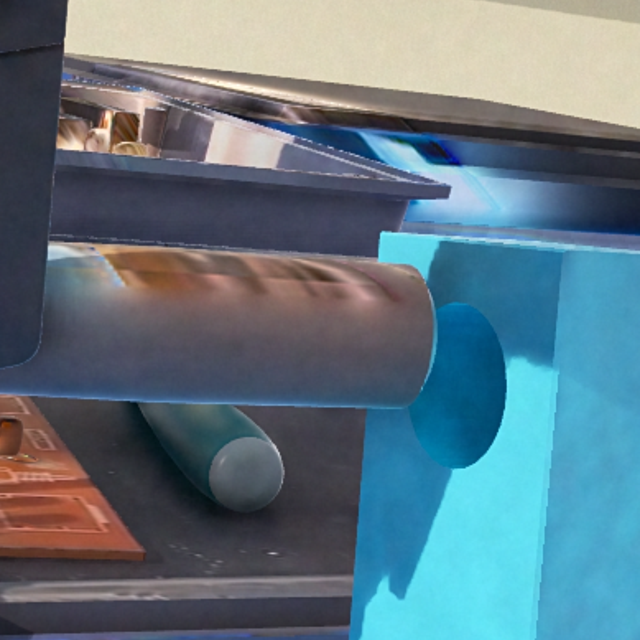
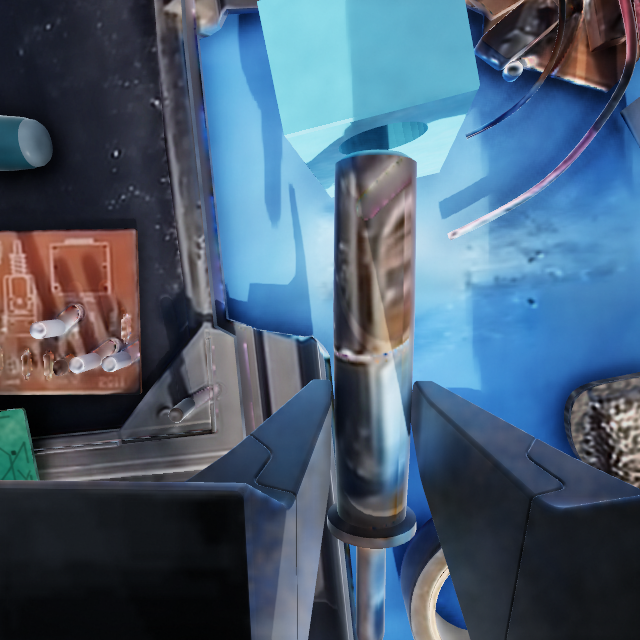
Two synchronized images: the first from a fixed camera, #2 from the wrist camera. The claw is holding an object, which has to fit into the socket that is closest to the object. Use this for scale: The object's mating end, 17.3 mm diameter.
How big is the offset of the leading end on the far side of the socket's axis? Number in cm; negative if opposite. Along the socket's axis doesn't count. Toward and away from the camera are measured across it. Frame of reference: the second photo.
-0.6
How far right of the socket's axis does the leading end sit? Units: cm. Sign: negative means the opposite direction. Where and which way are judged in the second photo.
-0.2
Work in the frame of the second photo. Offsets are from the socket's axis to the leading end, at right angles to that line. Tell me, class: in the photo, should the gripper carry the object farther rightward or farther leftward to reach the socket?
It should carry it farther rightward.
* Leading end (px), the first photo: [414, 336]
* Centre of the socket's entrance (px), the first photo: [454, 385]
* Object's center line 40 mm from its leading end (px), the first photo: [85, 320]
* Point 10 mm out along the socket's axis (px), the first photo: [385, 385]
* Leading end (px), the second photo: [375, 157]
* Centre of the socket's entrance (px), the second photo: [382, 139]
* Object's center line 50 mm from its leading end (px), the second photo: [372, 391]
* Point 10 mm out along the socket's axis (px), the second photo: [391, 184]
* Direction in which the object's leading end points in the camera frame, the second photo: [0.00, -1.00, -0.09]
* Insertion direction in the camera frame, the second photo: [-0.20, -0.98, -0.06]
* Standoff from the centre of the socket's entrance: 0.5 cm
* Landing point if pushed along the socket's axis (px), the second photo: [371, 135]
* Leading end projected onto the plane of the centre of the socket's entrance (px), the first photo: [446, 337]
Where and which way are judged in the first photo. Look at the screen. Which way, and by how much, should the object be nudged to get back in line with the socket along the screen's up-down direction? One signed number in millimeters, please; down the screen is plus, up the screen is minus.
+6 mm
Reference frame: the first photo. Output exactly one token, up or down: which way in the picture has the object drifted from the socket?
up
